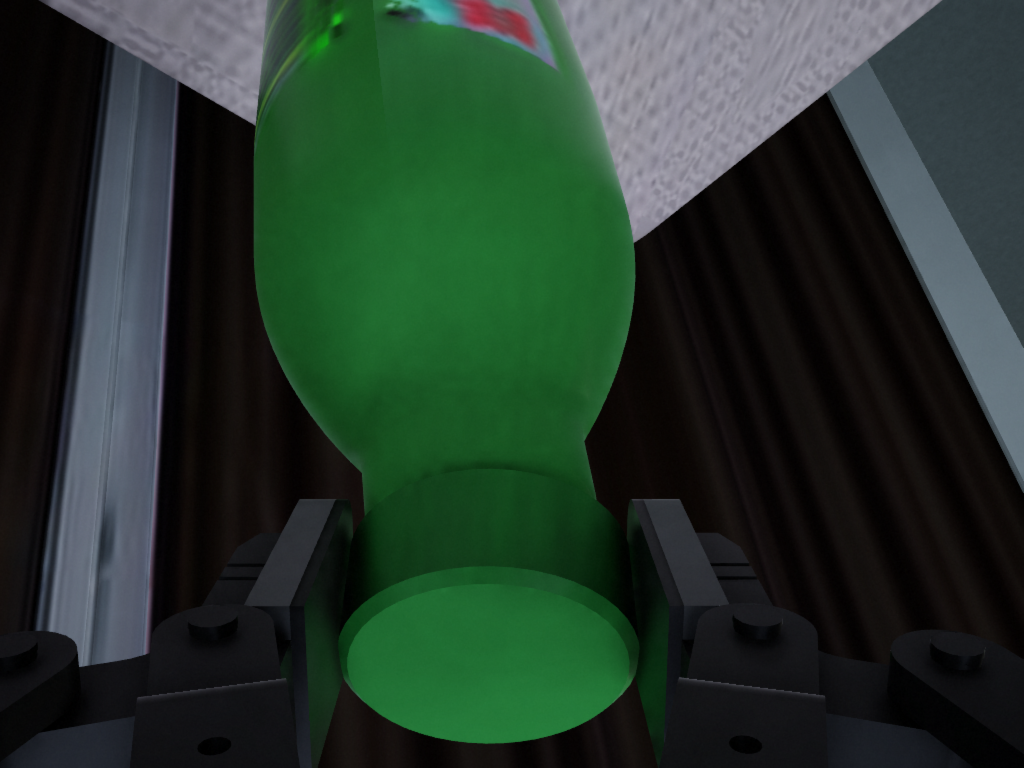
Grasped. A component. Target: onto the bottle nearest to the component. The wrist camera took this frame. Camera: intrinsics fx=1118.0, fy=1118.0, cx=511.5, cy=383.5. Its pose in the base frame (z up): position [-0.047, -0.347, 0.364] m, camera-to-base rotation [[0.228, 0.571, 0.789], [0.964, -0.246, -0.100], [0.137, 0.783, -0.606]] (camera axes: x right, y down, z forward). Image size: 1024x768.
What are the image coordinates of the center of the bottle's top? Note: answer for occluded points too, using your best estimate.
(484, 533)
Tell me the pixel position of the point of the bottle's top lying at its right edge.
(597, 516)
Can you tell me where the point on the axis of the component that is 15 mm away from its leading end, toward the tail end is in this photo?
(488, 654)
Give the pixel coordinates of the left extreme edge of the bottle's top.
(370, 549)
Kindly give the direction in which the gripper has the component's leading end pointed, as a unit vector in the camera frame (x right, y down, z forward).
[0.00, -0.68, 0.74]
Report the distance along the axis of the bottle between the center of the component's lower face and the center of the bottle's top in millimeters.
5.1 mm
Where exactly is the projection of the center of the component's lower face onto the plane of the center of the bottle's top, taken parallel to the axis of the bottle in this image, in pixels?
(485, 533)
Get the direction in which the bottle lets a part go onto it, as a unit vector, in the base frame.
[0.00, 0.00, -1.00]
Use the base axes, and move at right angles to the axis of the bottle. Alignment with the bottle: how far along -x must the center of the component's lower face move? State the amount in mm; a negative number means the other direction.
0.3
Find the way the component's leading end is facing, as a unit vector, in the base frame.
[0.19, 0.09, -0.98]
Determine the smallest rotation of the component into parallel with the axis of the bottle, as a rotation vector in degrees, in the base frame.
[-5, 11, 0]
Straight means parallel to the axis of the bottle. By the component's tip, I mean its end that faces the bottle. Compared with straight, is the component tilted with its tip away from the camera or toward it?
It's tilted with its tip away from the camera.
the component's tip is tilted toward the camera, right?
no
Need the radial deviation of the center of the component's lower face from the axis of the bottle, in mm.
0.3 mm
